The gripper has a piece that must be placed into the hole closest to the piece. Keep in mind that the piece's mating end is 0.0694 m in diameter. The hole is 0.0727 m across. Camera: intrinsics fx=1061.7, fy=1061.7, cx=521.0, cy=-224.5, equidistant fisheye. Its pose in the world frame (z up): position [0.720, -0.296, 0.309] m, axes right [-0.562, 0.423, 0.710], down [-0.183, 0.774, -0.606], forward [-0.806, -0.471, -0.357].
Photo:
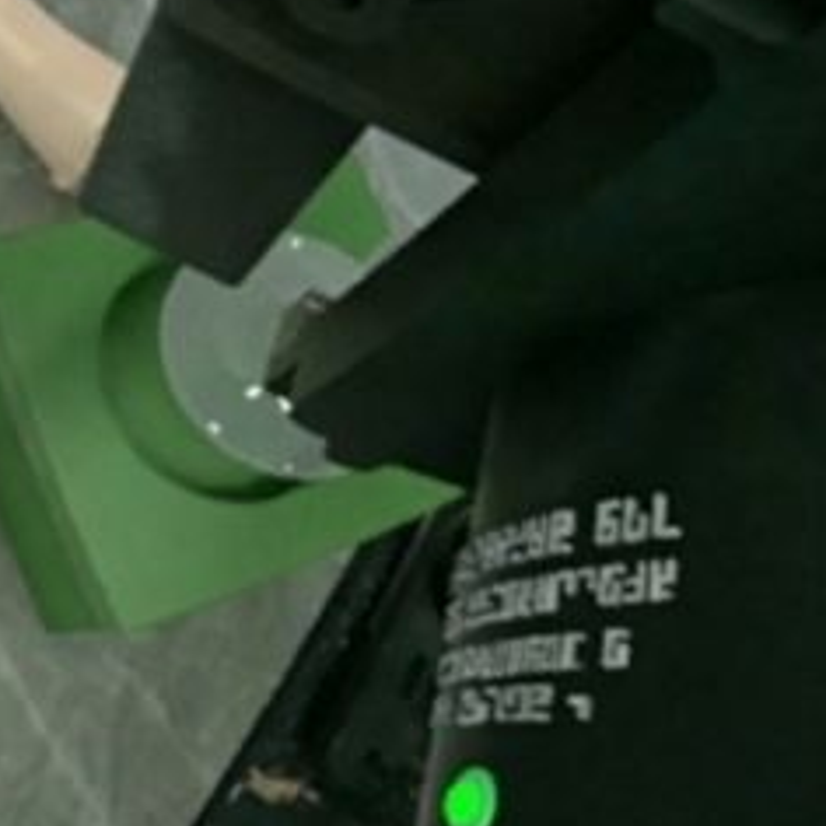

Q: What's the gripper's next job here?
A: Swing the piece's rear end 8° toward the bottom of the picture, pivoting on its leading end. Shift the piece 11.6 mm to the left and 5.0 mm toward the bottom of the picture. Then guide it straight in.
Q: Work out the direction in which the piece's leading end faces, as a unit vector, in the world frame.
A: [-0.23, 0.12, -0.97]
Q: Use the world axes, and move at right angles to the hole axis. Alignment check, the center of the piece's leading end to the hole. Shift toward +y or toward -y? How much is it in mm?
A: 1.2 mm -y
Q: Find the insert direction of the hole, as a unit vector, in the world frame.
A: [-0.32, 0.00, -0.95]
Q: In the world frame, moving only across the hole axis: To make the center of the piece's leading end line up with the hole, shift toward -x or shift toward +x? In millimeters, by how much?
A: 11.9 mm +x
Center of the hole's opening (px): [235, 368]
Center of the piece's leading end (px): [289, 353]
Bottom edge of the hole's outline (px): [220, 501]
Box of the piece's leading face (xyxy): [159, 236, 410, 479]
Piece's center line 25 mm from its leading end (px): [326, 319]
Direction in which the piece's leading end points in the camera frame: [-0.51, 0.72, 0.48]
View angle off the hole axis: 20°
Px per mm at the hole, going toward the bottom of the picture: 3.6
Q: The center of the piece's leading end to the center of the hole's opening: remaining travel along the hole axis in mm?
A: Hard to tell at this size: roughly 0 to 20 mm. A closer look would help.
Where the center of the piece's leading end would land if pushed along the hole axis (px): [279, 359]
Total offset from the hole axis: 12.6 mm
